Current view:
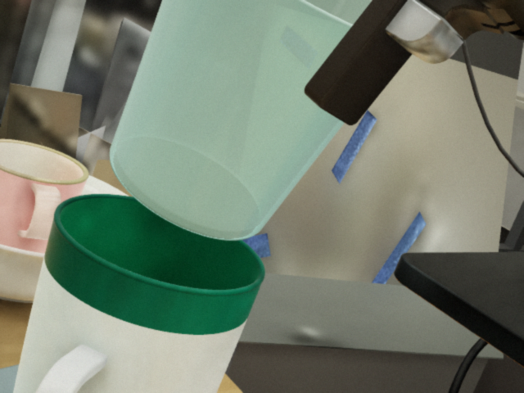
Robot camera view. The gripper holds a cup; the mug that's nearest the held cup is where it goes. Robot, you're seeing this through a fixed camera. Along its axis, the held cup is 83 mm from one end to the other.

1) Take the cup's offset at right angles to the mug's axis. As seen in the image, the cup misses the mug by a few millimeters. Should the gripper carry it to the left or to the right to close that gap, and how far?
To the left, 2.5 mm

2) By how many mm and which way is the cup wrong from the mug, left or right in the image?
2.5 mm right

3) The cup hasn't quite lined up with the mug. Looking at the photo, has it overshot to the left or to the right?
It has overshot to the right.

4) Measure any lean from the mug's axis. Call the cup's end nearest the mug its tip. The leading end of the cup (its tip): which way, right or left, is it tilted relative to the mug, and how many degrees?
Left, 9°

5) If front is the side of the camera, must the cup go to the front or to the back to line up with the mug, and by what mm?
To the front, 7.6 mm.

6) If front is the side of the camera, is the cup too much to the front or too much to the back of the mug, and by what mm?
Too much to the back, 7.6 mm.

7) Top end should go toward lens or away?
away

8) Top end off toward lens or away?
toward
